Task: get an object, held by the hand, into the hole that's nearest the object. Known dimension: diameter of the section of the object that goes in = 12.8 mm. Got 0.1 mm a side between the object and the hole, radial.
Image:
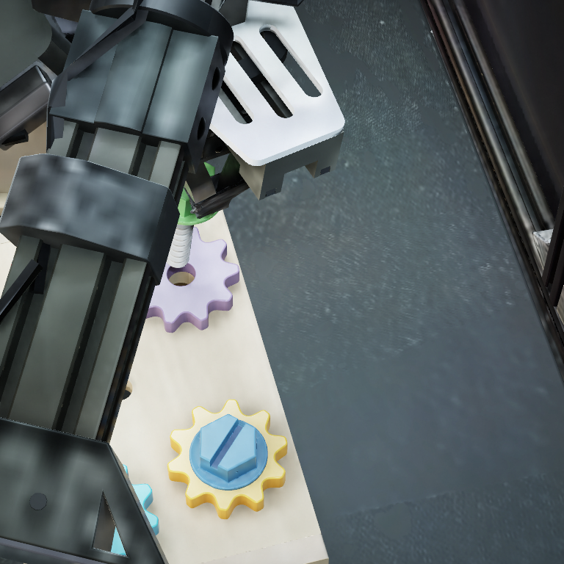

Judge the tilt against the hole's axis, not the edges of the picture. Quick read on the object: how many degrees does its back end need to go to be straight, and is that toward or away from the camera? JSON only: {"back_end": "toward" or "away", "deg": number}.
{"back_end": "toward", "deg": 4}

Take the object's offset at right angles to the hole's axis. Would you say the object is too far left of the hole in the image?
Yes

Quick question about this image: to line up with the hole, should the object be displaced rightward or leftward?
It should be displaced rightward.

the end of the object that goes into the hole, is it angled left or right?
left

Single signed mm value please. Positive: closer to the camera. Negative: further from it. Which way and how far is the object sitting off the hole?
-4
